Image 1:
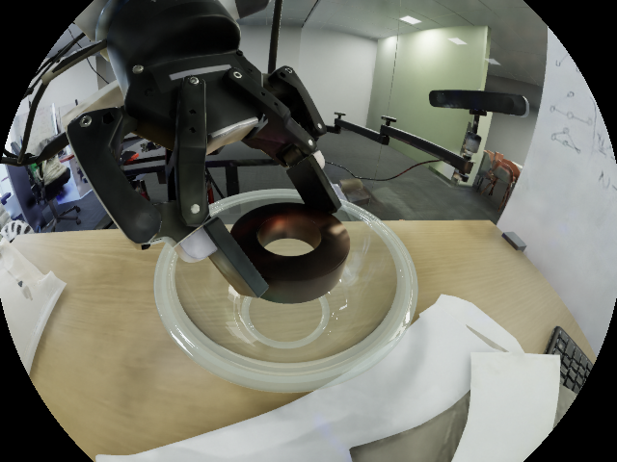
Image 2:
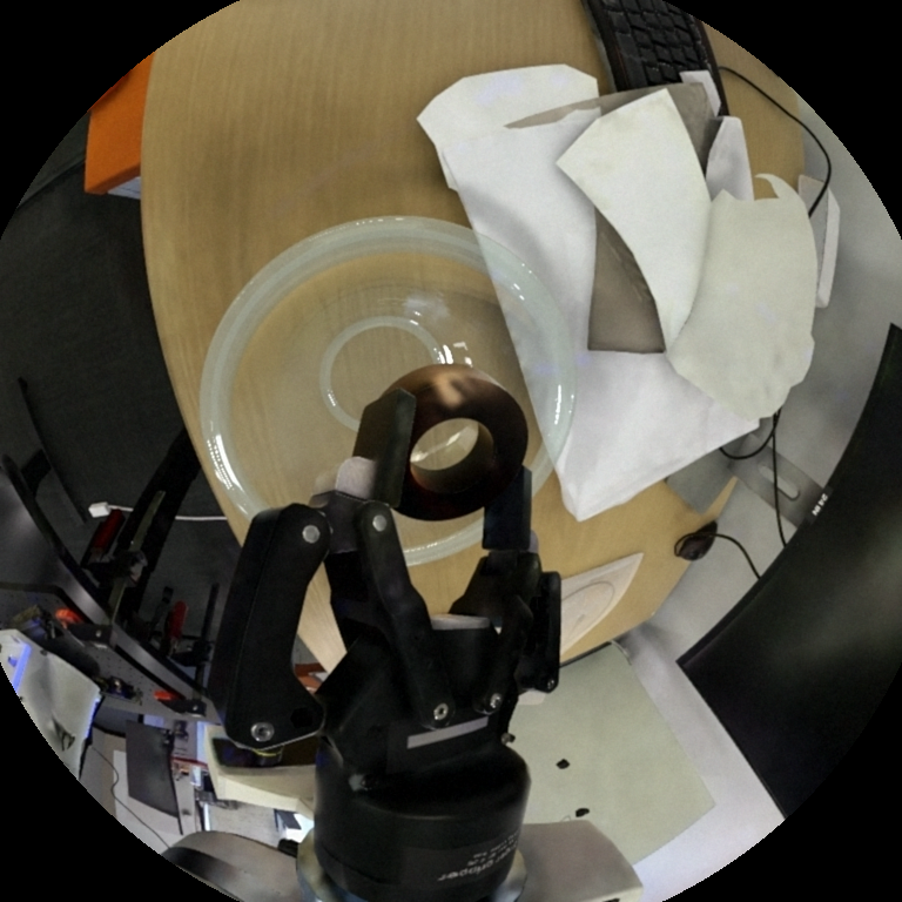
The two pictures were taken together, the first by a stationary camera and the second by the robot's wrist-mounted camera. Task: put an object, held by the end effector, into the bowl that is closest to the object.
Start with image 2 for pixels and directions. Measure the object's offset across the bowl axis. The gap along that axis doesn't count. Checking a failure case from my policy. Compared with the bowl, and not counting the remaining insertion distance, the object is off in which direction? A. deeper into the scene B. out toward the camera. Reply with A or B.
A
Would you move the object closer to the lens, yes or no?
Yes
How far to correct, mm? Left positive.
14.4 mm
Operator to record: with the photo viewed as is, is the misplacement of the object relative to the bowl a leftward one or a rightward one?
Rightward
